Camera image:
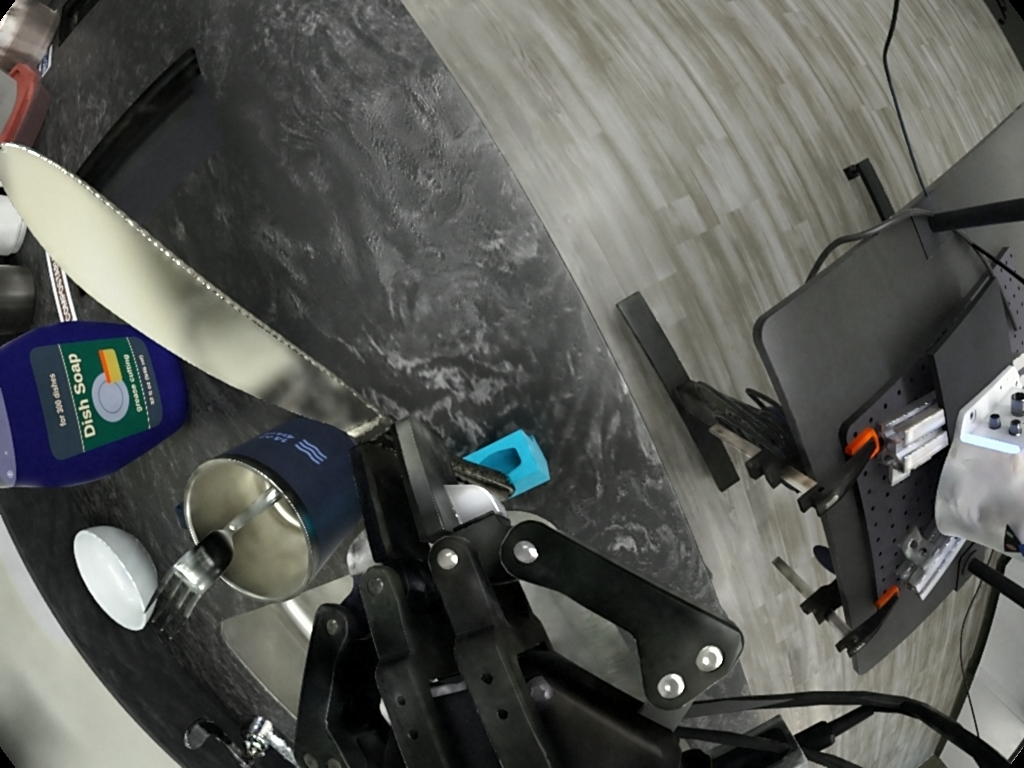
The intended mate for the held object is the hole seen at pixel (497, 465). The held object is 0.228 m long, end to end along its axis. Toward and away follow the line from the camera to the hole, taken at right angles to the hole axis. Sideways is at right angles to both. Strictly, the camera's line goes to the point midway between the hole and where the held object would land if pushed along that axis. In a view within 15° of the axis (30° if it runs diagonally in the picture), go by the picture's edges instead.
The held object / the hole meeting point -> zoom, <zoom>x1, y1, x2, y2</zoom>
<zoom>420, 400, 580, 560</zoom>
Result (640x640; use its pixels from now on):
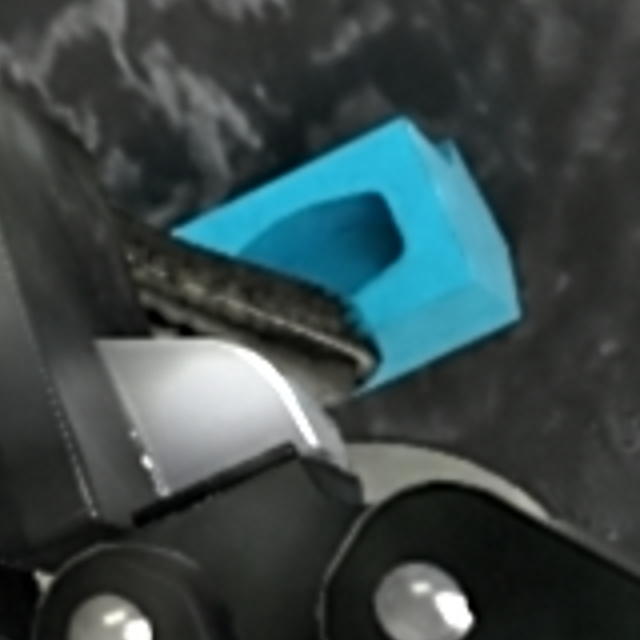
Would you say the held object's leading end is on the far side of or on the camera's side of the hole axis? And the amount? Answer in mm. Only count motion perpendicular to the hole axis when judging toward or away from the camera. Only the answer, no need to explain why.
Camera's side, 16.0 mm
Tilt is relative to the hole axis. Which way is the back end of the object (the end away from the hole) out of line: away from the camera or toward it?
Away from the camera
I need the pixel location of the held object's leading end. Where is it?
(334, 378)
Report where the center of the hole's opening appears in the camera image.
(311, 260)
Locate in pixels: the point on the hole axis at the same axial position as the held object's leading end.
(282, 241)
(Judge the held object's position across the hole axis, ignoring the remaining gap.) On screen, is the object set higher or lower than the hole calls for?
lower
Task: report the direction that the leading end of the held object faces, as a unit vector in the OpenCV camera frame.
[0.33, 0.40, 0.86]
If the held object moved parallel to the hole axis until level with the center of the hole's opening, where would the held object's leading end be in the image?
(362, 391)
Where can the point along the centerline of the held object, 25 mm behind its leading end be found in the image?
(260, 341)
